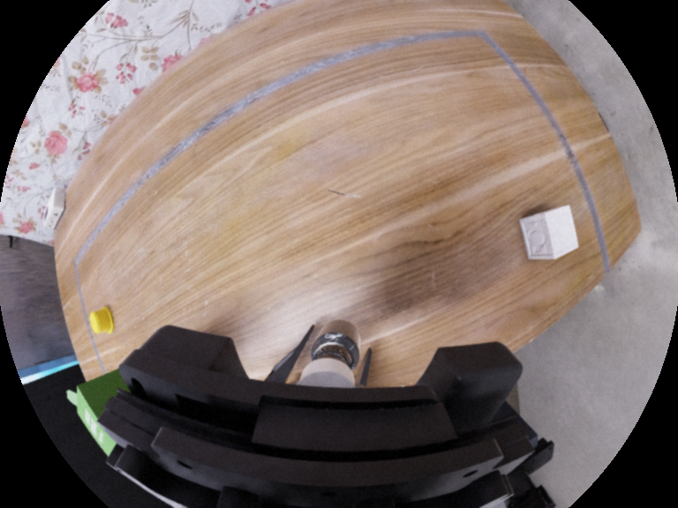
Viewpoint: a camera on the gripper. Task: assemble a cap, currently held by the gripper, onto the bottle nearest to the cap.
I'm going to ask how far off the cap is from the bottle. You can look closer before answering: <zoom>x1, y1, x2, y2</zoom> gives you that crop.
<zoom>280, 310, 380, 410</zoom>
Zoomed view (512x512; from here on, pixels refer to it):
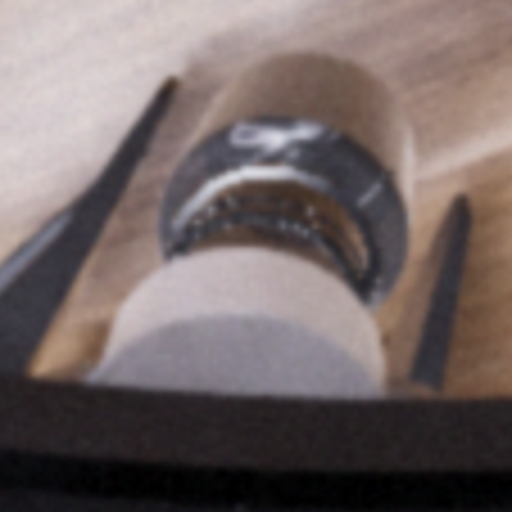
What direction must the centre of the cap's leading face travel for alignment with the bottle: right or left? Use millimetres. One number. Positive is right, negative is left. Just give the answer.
-0.6
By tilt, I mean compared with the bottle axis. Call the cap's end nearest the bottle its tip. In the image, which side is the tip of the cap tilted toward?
Left
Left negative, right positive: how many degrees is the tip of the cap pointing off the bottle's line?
-5.4°
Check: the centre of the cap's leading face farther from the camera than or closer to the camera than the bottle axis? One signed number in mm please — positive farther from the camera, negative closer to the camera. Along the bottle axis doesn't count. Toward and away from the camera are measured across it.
-6.2
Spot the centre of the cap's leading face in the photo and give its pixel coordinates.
[245, 364]
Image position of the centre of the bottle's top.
[259, 304]
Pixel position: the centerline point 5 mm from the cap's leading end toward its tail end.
[243, 383]
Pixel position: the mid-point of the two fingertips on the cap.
[231, 397]
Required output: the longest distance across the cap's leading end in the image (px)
275 px
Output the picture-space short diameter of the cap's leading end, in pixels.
222 px
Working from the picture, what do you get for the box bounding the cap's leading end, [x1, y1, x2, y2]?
[109, 246, 383, 470]
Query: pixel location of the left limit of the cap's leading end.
[111, 330]
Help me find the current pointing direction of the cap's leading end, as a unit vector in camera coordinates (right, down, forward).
[0.01, 0.00, 1.00]
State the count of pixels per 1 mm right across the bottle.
6.3
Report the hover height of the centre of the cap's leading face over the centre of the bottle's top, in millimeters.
30.1 mm
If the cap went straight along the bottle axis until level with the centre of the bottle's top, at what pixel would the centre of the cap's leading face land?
[273, 274]
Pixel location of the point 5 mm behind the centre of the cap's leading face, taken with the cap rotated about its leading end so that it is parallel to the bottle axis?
[239, 382]
